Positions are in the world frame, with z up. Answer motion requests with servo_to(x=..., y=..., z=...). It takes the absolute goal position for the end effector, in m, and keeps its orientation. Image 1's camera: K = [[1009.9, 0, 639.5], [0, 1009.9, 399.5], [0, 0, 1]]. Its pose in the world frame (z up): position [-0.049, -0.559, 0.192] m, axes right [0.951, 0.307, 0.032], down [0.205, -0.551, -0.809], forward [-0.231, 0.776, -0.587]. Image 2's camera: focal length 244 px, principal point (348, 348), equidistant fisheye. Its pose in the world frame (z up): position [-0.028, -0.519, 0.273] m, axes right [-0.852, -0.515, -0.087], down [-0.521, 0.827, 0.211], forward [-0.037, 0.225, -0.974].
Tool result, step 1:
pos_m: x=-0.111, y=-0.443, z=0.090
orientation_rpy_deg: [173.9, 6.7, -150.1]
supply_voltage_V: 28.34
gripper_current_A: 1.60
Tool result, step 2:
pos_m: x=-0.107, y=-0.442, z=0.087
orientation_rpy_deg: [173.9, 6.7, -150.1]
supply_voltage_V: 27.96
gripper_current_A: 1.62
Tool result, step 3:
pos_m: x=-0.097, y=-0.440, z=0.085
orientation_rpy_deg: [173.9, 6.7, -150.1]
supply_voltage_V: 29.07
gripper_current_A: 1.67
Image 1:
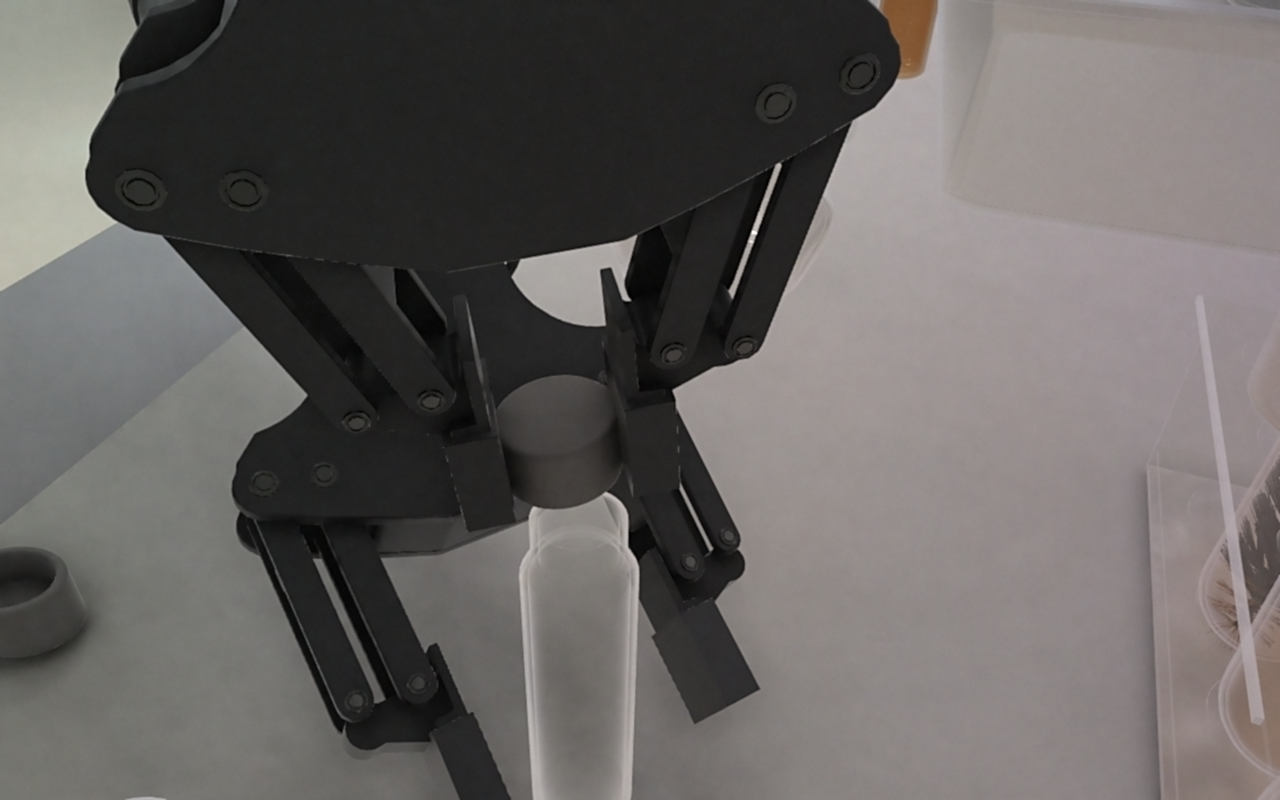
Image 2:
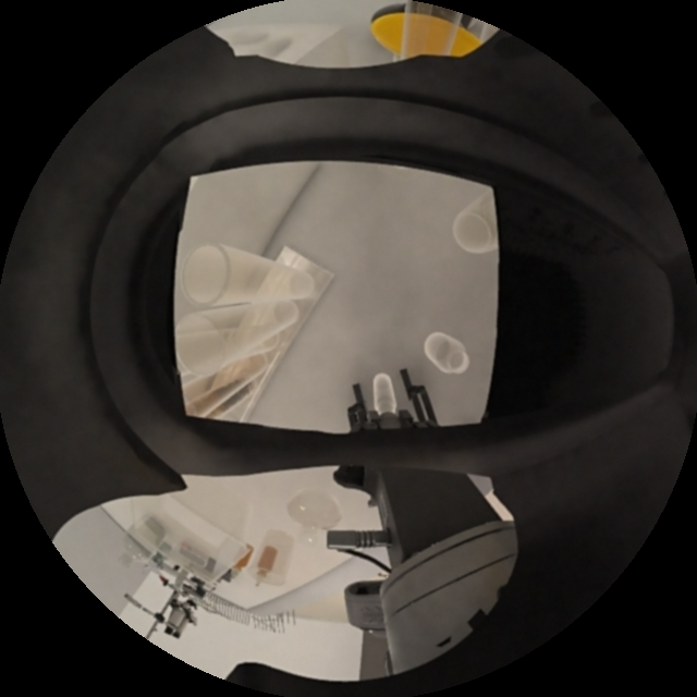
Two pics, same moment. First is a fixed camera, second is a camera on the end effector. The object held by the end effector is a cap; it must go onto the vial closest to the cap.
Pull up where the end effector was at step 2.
x=-0.107, y=-0.442, z=0.087
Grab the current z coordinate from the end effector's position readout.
0.085 m
